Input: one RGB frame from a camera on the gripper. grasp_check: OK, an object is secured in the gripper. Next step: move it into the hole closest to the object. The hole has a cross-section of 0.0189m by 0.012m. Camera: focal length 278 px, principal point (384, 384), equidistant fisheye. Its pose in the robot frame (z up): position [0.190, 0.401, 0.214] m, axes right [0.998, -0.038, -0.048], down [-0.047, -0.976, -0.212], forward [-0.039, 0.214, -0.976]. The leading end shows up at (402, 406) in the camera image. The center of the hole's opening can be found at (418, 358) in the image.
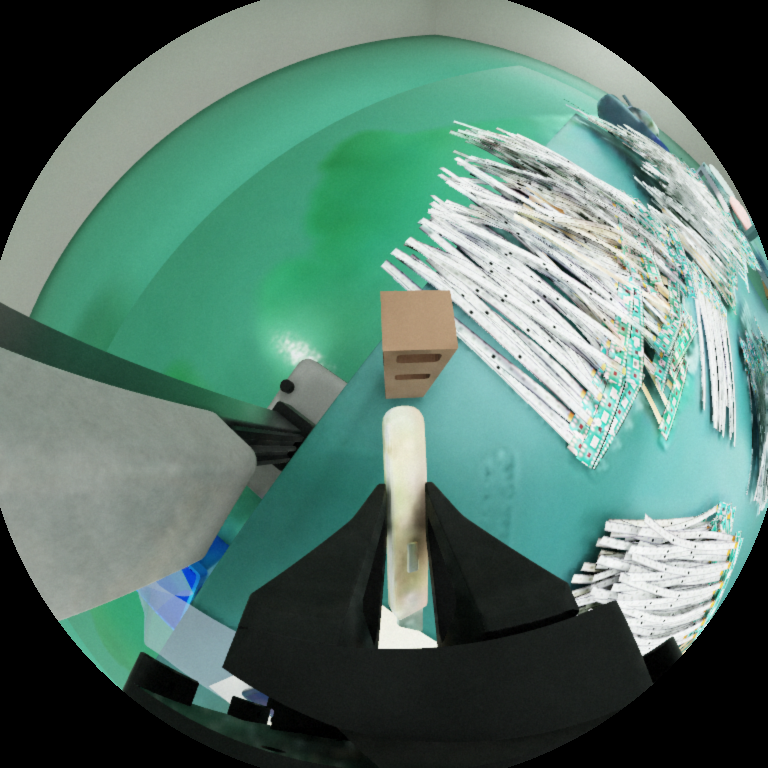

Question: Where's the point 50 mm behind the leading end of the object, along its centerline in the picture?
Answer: (406, 523)
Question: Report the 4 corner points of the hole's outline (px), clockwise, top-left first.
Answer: (396, 354), (443, 353), (438, 362), (396, 363)
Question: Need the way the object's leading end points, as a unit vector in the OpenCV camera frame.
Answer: [-0.03, -0.98, 0.21]
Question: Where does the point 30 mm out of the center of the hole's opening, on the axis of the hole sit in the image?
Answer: (423, 430)
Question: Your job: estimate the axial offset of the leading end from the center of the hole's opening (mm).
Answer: 19.4 mm
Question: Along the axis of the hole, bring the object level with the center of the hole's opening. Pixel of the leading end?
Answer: (400, 362)
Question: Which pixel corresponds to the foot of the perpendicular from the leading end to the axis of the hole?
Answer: (421, 404)
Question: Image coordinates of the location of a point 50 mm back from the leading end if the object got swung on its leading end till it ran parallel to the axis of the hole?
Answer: (407, 523)
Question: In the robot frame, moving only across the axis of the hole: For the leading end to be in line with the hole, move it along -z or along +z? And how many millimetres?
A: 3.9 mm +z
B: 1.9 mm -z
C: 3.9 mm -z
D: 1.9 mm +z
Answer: A
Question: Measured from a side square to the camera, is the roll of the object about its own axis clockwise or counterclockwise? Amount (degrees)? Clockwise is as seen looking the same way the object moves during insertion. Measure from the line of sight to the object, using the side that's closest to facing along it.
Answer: clockwise, 24°
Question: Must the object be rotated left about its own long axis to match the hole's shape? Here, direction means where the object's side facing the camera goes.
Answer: yes
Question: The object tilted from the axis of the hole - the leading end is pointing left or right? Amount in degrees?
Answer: 0°
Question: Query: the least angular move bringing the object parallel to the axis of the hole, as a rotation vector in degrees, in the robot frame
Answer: [0, 0, 0]
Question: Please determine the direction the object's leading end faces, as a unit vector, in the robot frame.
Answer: [0.01, 1.00, 0.00]
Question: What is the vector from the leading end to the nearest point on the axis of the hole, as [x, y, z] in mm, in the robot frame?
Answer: [7.8, 0.0, 3.9]
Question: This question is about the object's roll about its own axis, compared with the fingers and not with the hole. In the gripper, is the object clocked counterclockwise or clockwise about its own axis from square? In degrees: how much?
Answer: clockwise, 23°
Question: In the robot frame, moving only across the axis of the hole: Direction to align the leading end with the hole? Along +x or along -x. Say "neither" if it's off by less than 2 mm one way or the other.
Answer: +x
